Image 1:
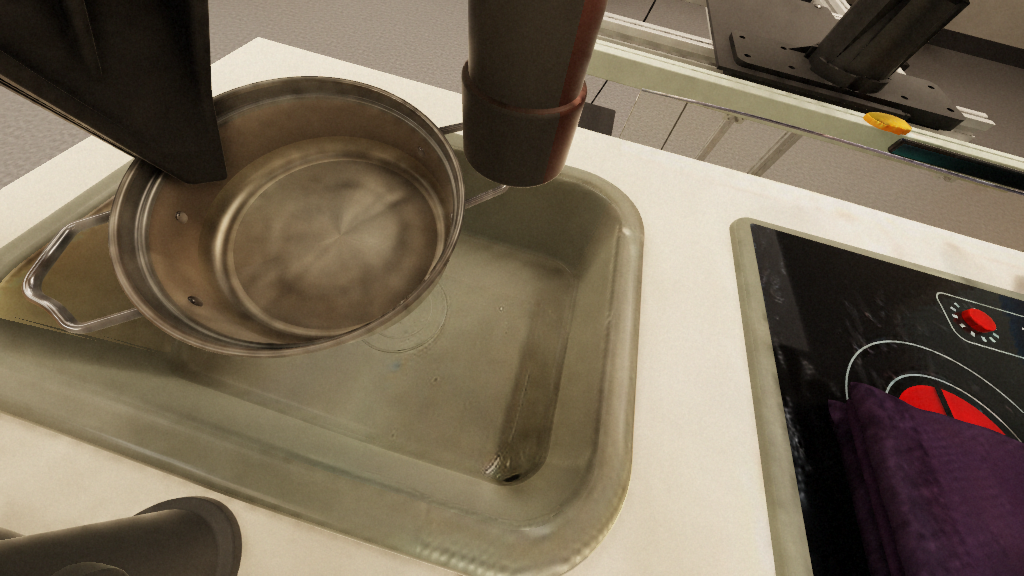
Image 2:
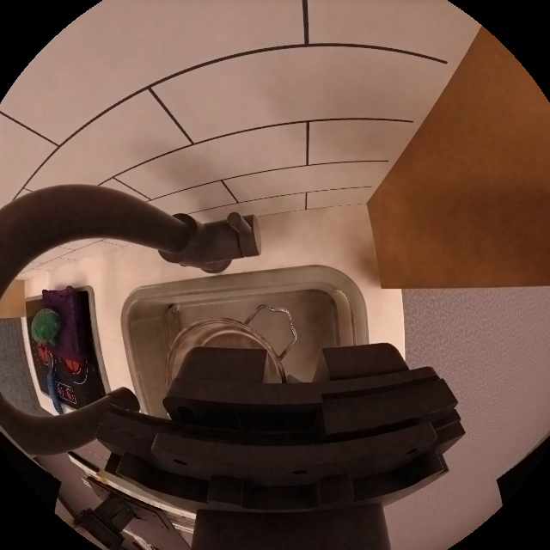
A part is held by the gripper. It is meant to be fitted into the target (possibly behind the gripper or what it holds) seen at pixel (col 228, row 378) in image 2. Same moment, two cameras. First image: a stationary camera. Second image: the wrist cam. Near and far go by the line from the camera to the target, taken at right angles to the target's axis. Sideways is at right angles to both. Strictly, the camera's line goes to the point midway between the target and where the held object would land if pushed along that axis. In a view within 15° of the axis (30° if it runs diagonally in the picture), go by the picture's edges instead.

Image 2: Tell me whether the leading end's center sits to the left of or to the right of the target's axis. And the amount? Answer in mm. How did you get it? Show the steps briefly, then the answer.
Leading end at (233, 377), target at (228, 378)
Gap along the axis ≈ 7.1 mm
Pushed straight in, it lands at (235, 374)
Its miss has a component of 7.2 px to the right
Scale that way ≈ 1.09 px/mm
Offset = 7.2 / 1.09 = 6.6 mm
Final answer: Right, 6.6 mm
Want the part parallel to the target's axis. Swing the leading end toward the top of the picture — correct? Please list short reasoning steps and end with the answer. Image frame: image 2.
Leading end at (233, 377)
10 mm back along its center line: (228, 380)
If it were straight, that would be at (229, 382)
The difference has a component of 1.7 px toward the top of the picture
At about 1.11 px/mm, that's 1.7 / 1.11 = 1.5 mm
Its rear end leans asin(1.5 / 10) = 9° that way, so its leading end points toward the bottom of the picture
Final answer: Yes
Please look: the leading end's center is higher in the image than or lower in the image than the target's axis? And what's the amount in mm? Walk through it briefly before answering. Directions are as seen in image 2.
Leading end at (233, 377), target at (228, 378)
Gap along the axis ≈ 7.1 mm
Pushed straight in, it lands at (235, 374)
Its miss has a component of 4.8 px toward the top of the picture
Scale that way ≈ 1.02 px/mm
Offset = 4.8 / 1.02 = 4.7 mm
Final answer: Higher, 4.7 mm
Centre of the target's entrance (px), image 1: (368, 245)
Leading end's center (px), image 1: (341, 237)
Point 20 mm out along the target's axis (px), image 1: (352, 213)
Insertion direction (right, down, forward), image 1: [-0.12, 0.48, 0.87]
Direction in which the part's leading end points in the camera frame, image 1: [-0.14, 0.32, 0.94]
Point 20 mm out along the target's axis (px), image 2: (221, 387)
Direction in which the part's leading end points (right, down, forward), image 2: [0.20, 0.21, 0.96]
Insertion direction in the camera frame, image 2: [0.12, 0.06, 0.99]
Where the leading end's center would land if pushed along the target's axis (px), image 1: (348, 247)
